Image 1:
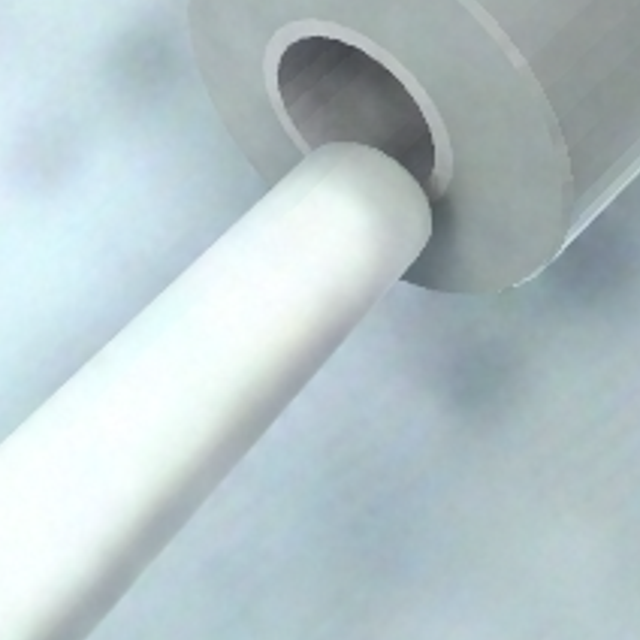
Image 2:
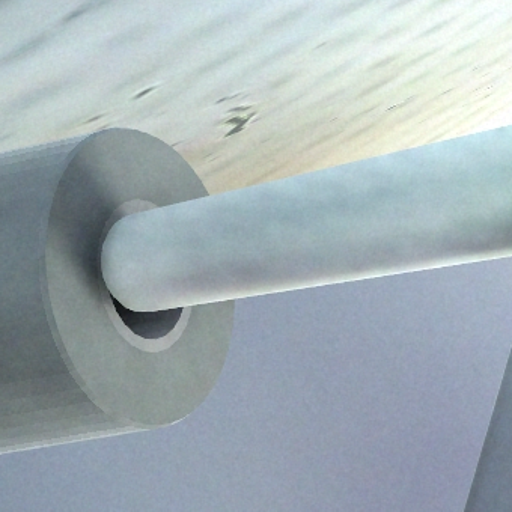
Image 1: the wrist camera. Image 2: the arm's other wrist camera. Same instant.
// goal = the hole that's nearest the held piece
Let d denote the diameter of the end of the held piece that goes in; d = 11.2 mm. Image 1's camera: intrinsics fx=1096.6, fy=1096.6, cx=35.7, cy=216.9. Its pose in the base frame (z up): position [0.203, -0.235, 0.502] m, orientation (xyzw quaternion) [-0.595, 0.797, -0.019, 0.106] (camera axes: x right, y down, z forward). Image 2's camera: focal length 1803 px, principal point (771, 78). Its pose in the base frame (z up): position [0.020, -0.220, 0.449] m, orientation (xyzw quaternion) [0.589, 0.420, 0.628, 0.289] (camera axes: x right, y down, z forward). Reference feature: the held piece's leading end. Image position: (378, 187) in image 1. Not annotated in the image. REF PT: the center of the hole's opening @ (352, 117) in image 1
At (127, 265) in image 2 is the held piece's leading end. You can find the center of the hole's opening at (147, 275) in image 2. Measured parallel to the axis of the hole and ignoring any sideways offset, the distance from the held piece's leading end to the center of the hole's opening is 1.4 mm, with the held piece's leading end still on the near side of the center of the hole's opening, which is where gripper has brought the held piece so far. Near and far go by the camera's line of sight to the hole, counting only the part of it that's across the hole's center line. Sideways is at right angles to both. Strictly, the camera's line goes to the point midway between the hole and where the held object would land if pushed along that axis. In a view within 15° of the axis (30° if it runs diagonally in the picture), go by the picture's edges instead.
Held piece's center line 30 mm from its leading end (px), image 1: (84, 497)
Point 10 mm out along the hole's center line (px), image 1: (254, 203)
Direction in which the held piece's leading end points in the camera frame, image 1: [0.70, -0.64, 0.32]
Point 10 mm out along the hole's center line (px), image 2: (229, 259)
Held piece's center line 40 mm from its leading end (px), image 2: (468, 201)
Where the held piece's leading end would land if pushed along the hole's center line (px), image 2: (116, 267)
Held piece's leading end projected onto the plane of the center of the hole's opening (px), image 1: (391, 175)
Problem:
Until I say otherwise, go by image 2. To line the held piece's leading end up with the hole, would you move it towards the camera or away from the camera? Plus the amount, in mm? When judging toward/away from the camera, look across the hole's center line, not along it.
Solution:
Away, 5 mm
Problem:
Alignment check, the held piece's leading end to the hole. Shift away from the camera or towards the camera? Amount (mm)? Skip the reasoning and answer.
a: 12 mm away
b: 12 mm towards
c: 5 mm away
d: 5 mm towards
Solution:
c
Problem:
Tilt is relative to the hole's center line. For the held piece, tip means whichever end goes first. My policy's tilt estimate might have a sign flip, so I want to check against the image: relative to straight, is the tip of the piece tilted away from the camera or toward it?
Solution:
The tip is tilted away from the camera.
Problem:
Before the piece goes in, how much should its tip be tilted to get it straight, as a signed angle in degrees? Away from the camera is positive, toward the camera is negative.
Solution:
-3°
